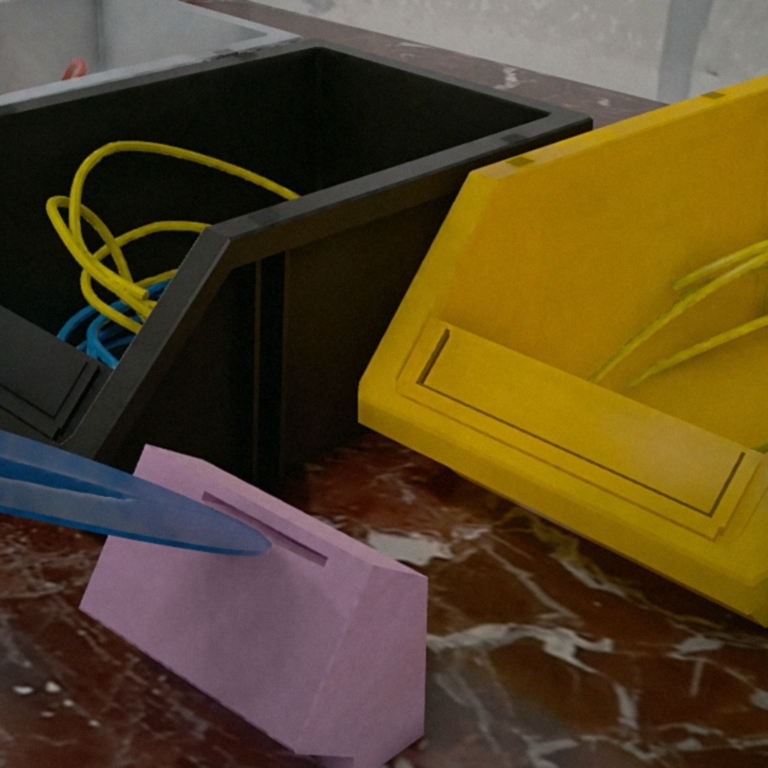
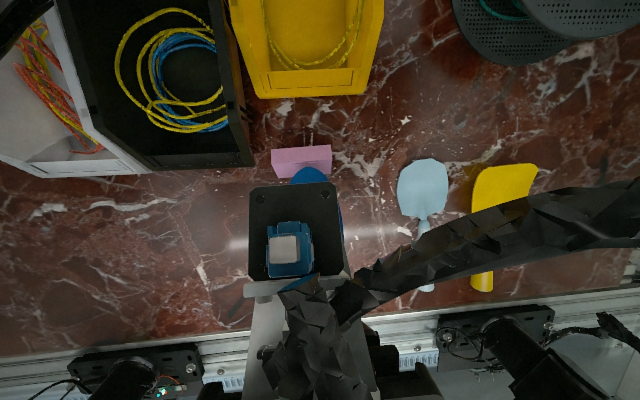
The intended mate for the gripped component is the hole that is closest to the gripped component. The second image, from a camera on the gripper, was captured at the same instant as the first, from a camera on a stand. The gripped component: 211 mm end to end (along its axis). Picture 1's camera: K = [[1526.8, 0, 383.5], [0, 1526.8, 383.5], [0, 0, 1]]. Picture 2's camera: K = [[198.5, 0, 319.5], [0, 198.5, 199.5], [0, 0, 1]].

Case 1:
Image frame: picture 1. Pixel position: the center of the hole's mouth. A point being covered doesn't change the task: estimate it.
(261, 529)
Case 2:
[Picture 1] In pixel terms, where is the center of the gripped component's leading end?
(247, 527)
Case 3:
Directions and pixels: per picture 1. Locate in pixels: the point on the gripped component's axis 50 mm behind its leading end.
(52, 479)
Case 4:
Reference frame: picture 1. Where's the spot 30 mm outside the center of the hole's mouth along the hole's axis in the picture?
(154, 504)
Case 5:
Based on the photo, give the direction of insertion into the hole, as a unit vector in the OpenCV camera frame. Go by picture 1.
[0.58, 0.23, 0.78]
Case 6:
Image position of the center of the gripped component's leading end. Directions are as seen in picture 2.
(308, 166)
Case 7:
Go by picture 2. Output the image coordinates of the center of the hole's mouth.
(307, 162)
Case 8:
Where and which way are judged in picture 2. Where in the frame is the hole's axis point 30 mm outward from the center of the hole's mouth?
(309, 187)
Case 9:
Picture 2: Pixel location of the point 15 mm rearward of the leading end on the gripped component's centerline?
(308, 179)
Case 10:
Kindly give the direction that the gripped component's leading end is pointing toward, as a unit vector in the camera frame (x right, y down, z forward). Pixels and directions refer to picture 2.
[-0.08, -0.94, 0.32]
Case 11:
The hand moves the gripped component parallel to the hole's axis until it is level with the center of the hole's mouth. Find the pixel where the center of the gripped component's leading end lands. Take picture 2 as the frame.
(307, 163)
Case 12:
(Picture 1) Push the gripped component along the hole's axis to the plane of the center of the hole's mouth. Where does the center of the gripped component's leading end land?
(262, 531)
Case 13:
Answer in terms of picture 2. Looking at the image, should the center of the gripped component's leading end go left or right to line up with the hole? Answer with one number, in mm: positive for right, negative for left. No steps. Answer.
-0.6
